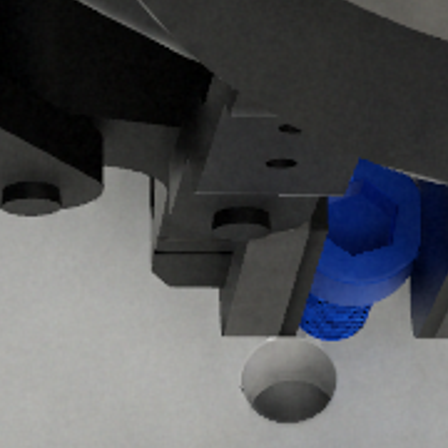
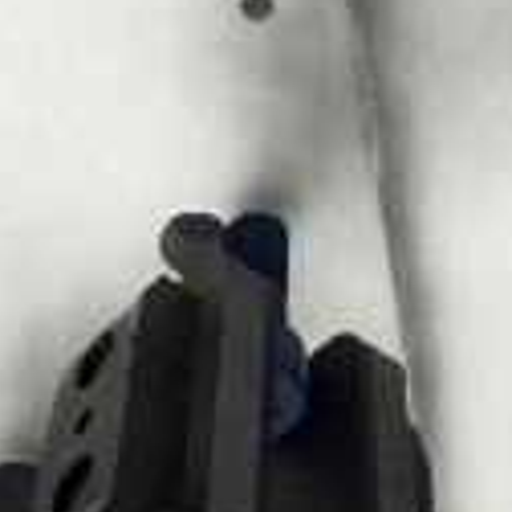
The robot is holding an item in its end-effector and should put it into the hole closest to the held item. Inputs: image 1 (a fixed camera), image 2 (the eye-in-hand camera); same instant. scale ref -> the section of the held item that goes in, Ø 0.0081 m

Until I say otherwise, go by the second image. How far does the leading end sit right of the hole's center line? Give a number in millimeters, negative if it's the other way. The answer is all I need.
+7
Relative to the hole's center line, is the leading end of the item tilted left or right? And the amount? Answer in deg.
Right, 1°
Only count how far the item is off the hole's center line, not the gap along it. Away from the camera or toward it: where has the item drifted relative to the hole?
Toward it
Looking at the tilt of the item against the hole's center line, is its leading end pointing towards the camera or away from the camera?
Towards
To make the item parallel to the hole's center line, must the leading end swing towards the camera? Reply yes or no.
No
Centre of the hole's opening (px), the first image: (288, 379)
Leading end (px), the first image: (328, 301)
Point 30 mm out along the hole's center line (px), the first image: (276, 234)
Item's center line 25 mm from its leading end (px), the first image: (355, 226)
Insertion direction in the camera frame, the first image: [0.01, 0.43, 0.90]
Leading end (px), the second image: (255, 235)
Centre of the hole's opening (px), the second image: (195, 245)
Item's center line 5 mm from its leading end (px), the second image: (254, 262)
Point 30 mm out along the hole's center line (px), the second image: (181, 378)
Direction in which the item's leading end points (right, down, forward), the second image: [0.08, -0.50, 0.86]
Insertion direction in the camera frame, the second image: [0.06, -0.29, 0.96]
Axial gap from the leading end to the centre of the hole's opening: 3 mm
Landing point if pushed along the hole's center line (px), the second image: (256, 225)
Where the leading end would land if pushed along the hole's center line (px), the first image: (329, 313)
